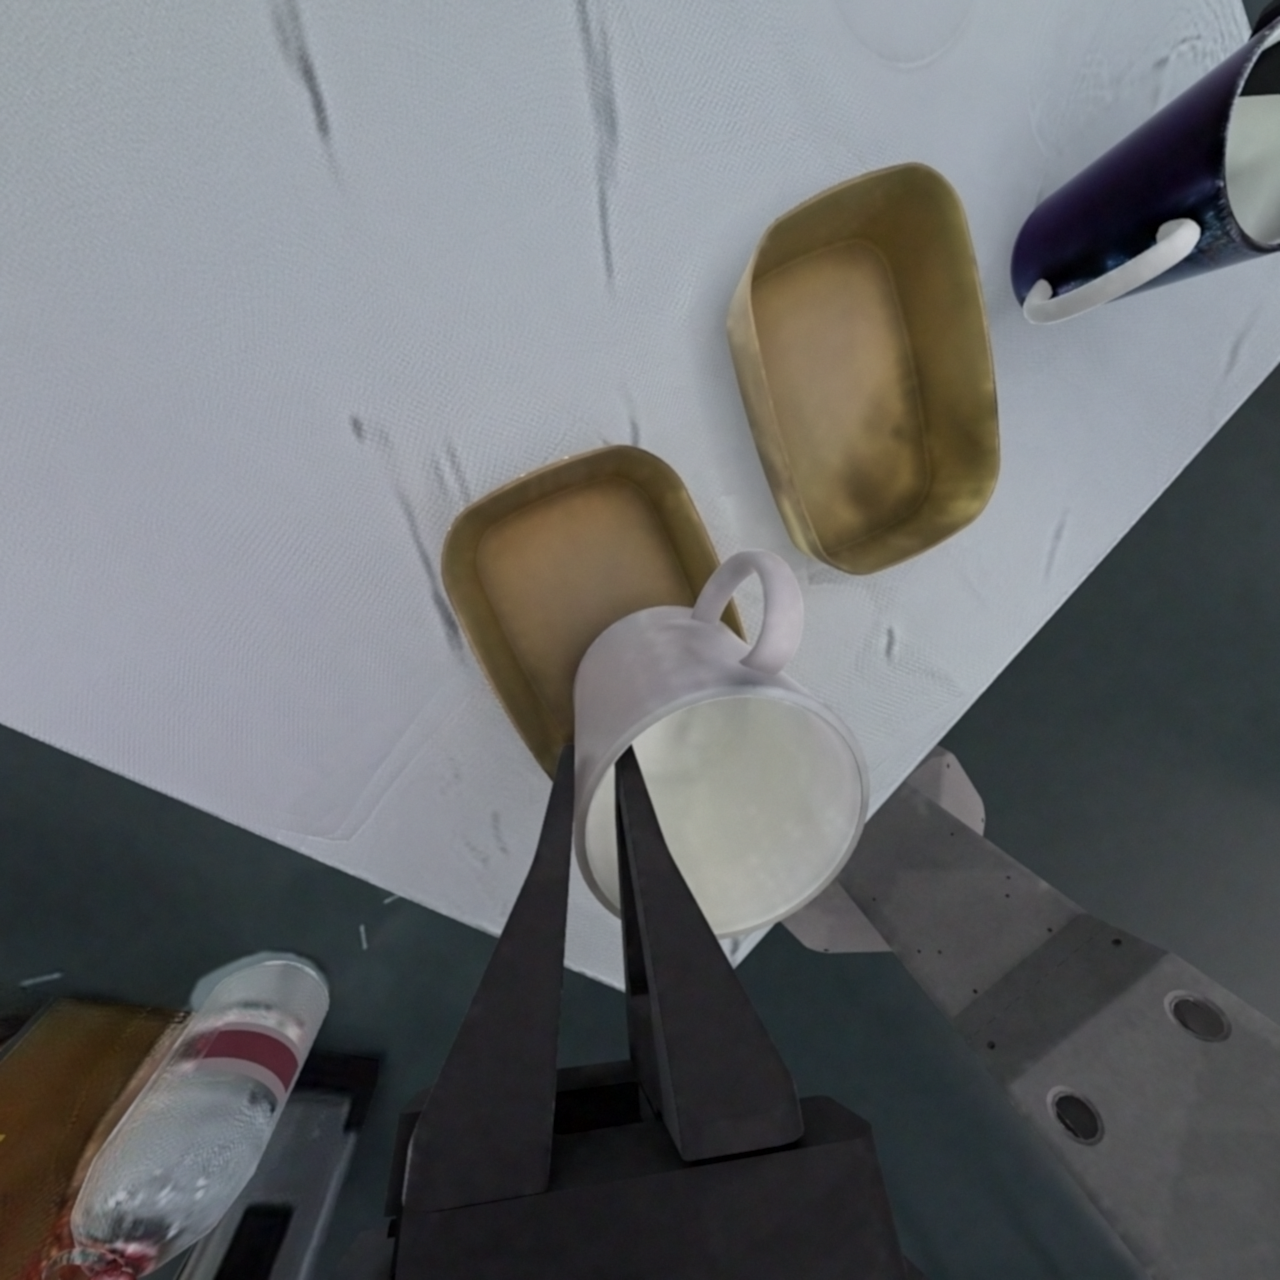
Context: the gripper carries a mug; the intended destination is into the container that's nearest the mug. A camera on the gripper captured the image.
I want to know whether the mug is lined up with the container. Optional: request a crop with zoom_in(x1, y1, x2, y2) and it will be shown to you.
zoom_in(390, 240, 1120, 970)
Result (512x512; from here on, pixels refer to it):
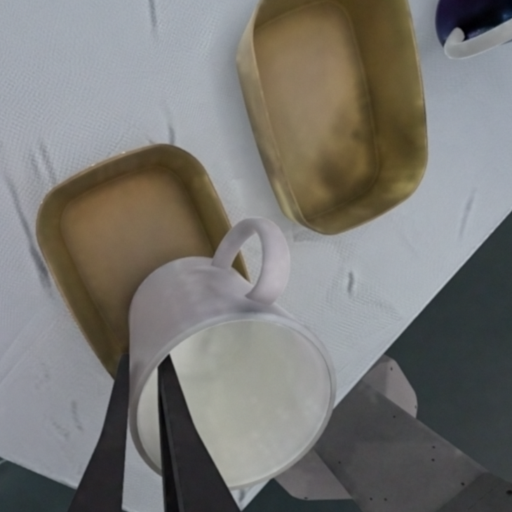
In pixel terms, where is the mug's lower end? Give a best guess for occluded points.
[192, 318]
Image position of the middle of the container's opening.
[161, 287]
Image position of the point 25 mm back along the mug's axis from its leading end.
[201, 335]
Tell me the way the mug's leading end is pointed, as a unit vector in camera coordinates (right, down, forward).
[-0.15, -0.30, 0.94]
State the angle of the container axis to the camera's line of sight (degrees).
18
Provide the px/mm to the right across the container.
1.5
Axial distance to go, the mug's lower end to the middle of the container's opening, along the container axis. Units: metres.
0.0095 m
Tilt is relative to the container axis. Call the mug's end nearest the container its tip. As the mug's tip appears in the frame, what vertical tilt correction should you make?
Tip tilted down
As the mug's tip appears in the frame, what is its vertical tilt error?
Tip tilted up
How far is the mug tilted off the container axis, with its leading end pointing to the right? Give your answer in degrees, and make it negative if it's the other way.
3
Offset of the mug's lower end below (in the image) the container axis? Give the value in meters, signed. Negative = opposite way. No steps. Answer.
0.0202
